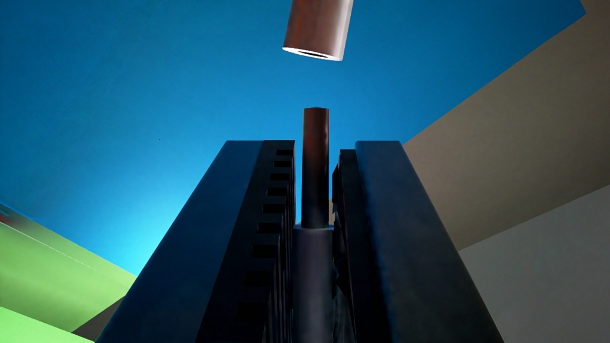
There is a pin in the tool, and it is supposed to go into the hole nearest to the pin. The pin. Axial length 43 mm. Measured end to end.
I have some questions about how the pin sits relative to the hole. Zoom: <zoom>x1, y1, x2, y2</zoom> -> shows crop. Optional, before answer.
<zoom>90, 3, 430, 343</zoom>
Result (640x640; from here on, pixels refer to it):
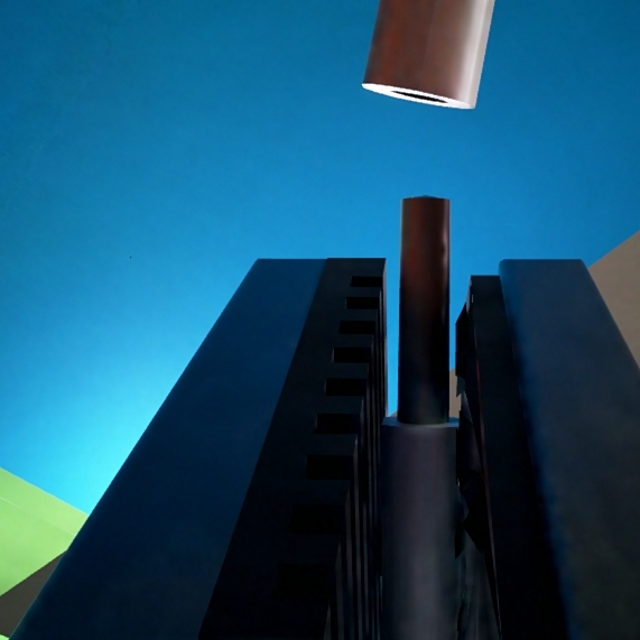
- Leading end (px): (425, 195)
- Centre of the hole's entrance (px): (419, 94)
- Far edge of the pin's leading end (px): (425, 197)
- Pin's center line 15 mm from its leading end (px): (423, 424)
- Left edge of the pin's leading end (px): (400, 194)
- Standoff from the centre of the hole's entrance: 5.0 mm
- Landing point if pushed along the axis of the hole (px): (444, 119)
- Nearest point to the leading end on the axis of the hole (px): (398, 183)
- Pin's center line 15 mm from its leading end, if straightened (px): (371, 415)

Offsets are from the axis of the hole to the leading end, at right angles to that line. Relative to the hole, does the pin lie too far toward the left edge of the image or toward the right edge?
It lies too far toward the right edge.

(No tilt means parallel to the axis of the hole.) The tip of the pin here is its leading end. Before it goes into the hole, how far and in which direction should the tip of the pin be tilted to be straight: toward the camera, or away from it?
3.9° toward the camera

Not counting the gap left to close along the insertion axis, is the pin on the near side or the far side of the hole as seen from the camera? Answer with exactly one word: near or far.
far

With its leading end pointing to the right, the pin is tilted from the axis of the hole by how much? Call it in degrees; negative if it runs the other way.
-13.1

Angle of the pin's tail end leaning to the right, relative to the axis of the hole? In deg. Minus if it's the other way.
13.1
